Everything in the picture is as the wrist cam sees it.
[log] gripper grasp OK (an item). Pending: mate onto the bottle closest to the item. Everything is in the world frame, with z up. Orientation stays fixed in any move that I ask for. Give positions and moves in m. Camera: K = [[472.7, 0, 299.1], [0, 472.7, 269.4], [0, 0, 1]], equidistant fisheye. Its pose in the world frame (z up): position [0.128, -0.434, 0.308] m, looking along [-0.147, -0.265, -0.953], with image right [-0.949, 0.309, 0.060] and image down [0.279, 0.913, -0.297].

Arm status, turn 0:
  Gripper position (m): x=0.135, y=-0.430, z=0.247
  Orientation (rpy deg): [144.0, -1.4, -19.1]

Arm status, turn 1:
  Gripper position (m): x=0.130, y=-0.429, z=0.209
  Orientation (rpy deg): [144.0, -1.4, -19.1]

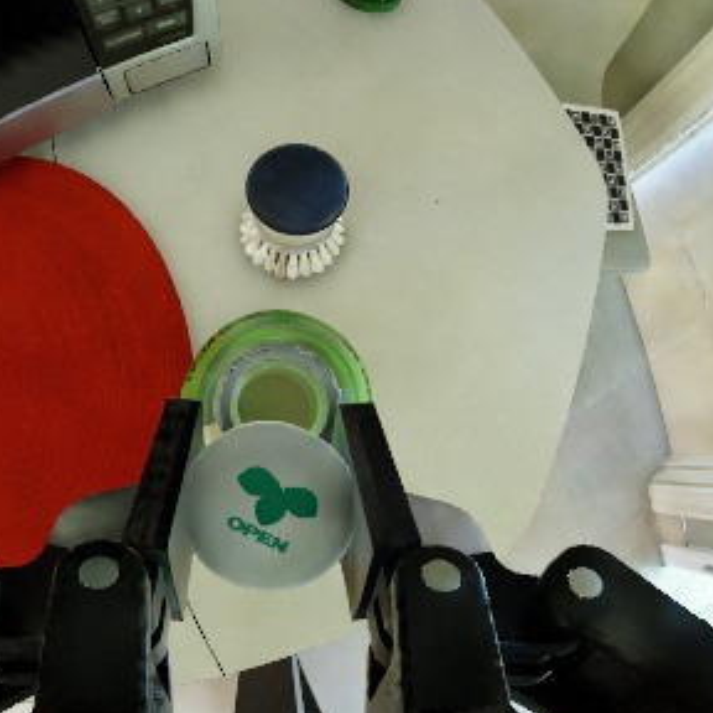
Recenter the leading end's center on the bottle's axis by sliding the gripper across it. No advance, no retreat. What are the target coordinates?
x=0.122, y=-0.445, z=0.209
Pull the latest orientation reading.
[144.0, -1.4, -19.1]
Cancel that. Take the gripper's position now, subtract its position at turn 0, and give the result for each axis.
x=-0.005, y=0.001, z=-0.038
